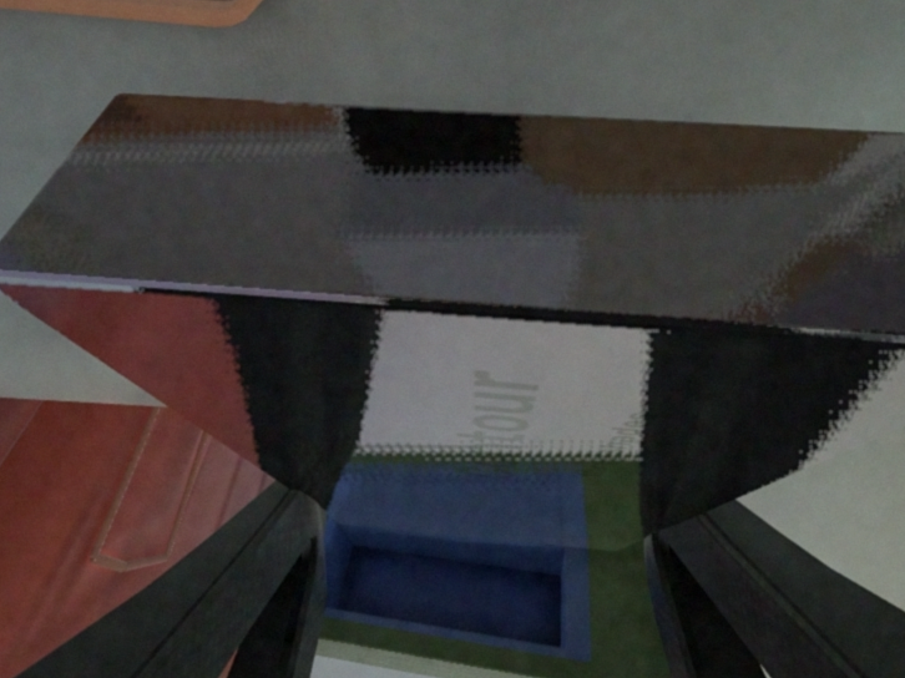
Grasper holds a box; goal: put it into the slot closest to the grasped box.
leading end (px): [478, 493]
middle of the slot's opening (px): [435, 575]
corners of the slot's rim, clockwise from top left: [328, 515], [565, 547], [565, 648], [301, 603]
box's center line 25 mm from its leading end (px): [480, 467]
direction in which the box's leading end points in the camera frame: [0.01, 0.62, 0.79]
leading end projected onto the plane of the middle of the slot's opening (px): [485, 527]
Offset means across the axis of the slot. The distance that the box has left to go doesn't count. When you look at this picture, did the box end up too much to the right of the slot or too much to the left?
right
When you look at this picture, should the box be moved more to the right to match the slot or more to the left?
left
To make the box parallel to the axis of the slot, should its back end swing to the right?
no
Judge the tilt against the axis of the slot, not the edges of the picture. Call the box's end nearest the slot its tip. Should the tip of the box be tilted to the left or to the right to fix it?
The tip should be tilted to the right.
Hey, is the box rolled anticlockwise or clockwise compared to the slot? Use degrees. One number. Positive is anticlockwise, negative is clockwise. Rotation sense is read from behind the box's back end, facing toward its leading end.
3
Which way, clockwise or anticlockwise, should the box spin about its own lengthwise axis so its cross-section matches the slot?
clockwise
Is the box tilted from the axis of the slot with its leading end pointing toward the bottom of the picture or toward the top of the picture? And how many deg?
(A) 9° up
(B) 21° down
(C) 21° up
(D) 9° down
A
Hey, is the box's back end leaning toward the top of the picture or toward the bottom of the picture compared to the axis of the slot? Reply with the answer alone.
down
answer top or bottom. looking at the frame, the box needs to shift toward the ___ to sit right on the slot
bottom
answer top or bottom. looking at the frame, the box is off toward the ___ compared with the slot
top
